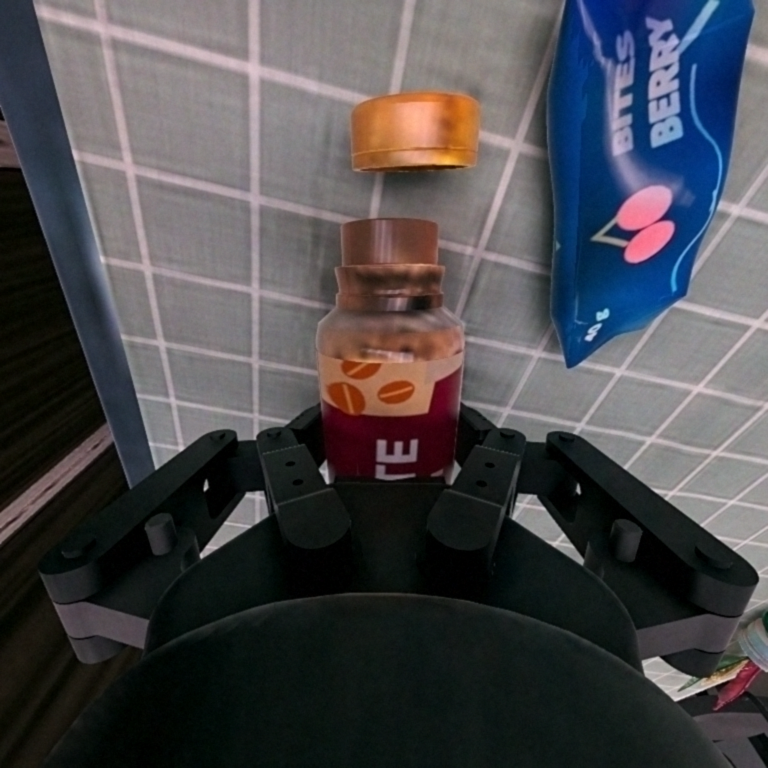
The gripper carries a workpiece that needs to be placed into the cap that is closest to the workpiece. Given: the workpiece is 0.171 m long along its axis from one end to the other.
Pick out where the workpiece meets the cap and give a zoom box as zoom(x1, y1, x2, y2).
zoom(200, 150, 610, 560)
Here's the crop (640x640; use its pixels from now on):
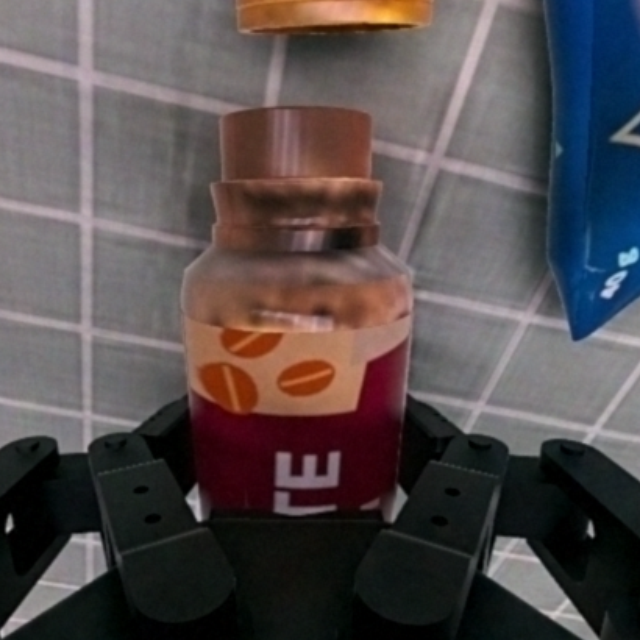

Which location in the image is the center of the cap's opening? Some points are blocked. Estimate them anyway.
(333, 29)

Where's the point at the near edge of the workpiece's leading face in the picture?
(292, 105)

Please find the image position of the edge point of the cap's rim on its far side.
(330, 33)

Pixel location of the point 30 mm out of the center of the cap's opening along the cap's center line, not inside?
(330, 185)

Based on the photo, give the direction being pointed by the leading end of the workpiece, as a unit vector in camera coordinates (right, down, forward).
[-0.01, -0.95, -0.33]

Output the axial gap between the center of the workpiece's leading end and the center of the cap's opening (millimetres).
16 mm

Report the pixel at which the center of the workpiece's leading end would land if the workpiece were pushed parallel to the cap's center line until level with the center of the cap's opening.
(294, 30)

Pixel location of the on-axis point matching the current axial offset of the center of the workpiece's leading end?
(331, 117)

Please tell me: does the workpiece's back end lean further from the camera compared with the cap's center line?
no

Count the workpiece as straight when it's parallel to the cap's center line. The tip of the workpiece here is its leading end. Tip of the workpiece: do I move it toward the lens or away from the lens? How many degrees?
Toward the lens, 13°

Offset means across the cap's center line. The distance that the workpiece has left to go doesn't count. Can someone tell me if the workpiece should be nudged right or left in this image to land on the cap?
It should be nudged right.

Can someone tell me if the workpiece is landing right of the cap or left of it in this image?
It's landing left of it.

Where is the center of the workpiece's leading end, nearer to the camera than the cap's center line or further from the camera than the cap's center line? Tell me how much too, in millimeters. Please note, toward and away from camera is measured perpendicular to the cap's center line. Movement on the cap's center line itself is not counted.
Hard to tell from this view: somewhere between 8 mm nearer and 14 mm further. A closer look or another angle would help.
